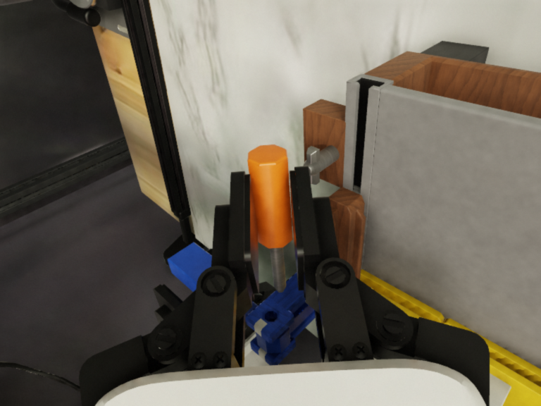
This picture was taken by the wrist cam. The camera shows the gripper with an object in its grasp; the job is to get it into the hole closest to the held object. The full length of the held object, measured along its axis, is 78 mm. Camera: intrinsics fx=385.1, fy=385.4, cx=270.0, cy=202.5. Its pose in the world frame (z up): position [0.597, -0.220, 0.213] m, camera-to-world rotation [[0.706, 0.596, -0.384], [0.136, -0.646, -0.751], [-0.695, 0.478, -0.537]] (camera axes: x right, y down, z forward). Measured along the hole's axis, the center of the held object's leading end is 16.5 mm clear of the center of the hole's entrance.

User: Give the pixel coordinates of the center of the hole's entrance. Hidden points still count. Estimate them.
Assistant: [270, 314]

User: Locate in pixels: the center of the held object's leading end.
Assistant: [280, 290]

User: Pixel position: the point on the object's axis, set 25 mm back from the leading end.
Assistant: [277, 254]

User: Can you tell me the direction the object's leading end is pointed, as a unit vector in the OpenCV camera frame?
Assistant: [0.08, 0.80, 0.60]

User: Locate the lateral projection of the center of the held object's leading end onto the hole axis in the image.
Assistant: [268, 294]

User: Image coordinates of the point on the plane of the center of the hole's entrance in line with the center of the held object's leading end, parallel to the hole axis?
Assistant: [282, 311]

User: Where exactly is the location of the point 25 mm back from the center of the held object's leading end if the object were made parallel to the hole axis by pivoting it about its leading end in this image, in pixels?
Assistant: [277, 255]

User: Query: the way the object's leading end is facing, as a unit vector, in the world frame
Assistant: [0.30, -0.95, 0.01]

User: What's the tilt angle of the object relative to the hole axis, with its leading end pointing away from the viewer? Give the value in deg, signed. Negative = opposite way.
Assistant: -1

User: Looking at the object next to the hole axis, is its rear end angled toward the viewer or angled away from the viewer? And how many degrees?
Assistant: Away, 1°

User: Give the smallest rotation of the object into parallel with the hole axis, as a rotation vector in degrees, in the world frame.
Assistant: [0, 0, -1]

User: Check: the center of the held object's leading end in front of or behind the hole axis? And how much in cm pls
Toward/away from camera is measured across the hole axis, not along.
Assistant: Behind, 0.1 cm

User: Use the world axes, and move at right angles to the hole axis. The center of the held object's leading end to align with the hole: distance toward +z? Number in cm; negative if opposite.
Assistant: +0.6

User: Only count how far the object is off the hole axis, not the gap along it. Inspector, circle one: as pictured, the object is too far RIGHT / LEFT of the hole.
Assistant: Right

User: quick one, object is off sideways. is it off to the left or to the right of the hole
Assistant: to the right
